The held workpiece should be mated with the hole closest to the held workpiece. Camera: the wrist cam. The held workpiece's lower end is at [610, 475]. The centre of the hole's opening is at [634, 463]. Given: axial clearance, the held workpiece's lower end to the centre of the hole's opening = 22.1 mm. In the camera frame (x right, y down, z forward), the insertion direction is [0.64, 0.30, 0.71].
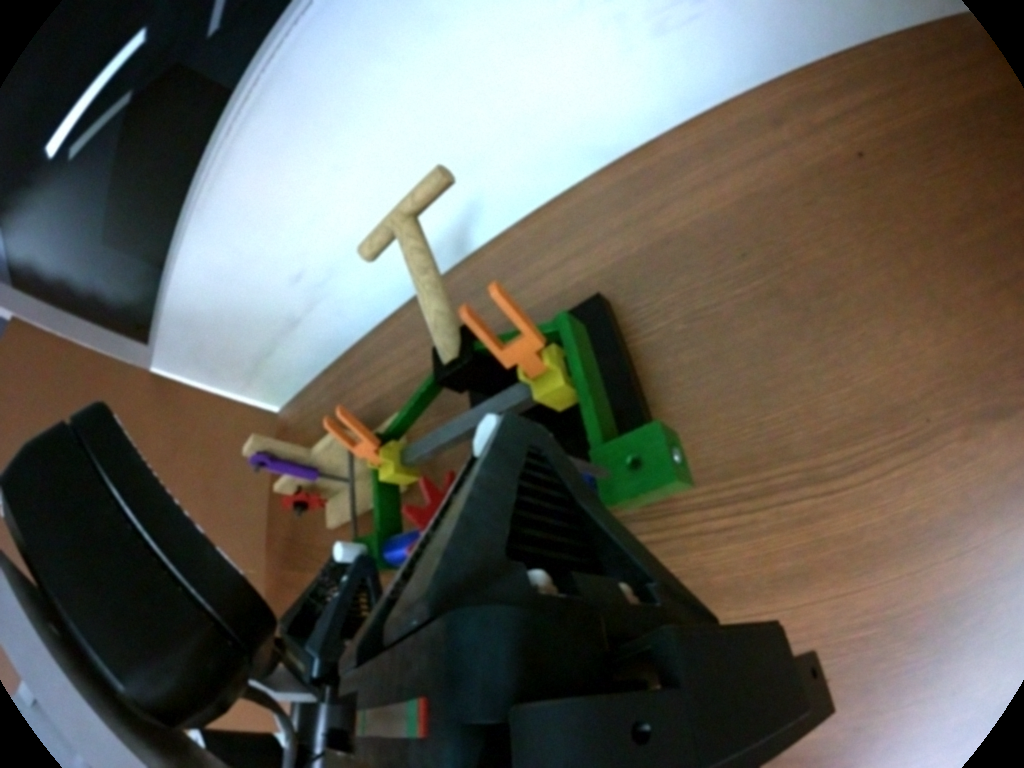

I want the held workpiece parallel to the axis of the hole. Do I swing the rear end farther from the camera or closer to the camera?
Closer
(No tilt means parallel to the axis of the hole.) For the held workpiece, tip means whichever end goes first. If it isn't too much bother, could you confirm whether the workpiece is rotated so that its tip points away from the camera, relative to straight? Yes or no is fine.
No
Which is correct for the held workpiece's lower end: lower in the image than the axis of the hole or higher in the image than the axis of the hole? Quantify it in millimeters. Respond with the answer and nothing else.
Lower, 7 mm
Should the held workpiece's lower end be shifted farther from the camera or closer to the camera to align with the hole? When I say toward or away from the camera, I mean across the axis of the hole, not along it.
Farther
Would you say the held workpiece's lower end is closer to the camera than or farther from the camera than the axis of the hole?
Closer
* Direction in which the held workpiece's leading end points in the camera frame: [0.84, 0.34, 0.42]
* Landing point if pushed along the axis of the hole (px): [633, 480]
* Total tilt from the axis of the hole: 20 degrees
